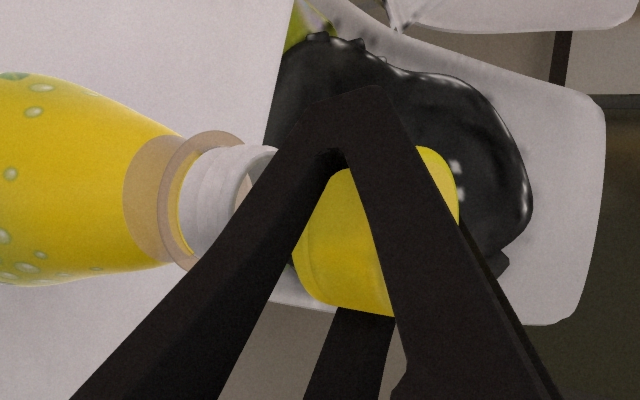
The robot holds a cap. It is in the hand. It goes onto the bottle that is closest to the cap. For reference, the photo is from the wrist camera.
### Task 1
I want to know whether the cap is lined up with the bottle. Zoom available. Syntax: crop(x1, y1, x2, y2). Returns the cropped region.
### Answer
crop(160, 60, 440, 340)
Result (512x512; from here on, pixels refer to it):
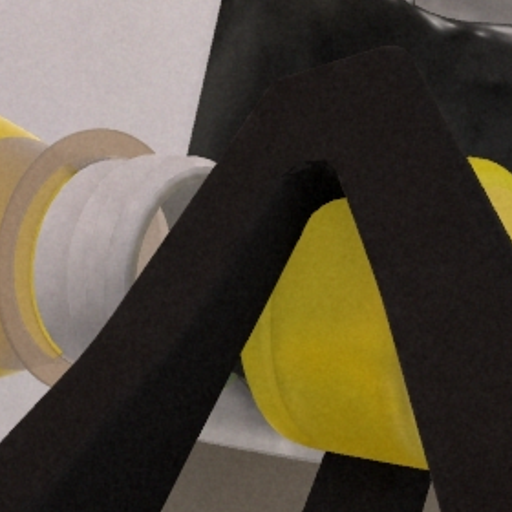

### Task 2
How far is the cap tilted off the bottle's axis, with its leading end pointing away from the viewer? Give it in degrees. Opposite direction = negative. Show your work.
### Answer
If it were straight, the cap would be seen about 57° from end-on
It's seen about 56° from end-on
Its back end leans 57 - 56 = 1° toward the viewer, so its leading end points away from the viewer
Answer: 1

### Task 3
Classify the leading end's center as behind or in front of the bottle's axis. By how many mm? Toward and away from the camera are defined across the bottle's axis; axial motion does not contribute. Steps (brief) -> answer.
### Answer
Leading end at (330, 294), bottle at (201, 275)
Gap along the axis ≈ 19.3 mm
Pushed straight on, it lands at (186, 275)
Its miss has a component of 14.3 px toward the viewer
Scale that way ≈ 5.66 px/mm
Offset = 14.3 / 5.66 = 2.5 mm
Answer: in front, 2.5 mm

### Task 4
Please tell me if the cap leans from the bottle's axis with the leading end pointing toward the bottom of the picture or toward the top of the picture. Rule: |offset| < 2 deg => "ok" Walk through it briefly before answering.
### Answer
Leading end at (330, 294)
10 mm back along its center line: (413, 307)
If it were straight, that would be at (415, 305)
The difference has a component of 2.3 px toward the bottom of the picture
At about 10.24 px/mm, that's 2.3 / 10.24 = 0.2 mm
Its back end leans asin(0.2 / 10) = 1° that way, so its leading end points toward the top of the picture
Answer: ok
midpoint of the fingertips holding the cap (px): (408, 168)
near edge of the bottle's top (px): (123, 265)
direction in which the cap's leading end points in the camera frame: [-0.80, -0.11, 0.59]
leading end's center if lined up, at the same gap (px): (343, 293)
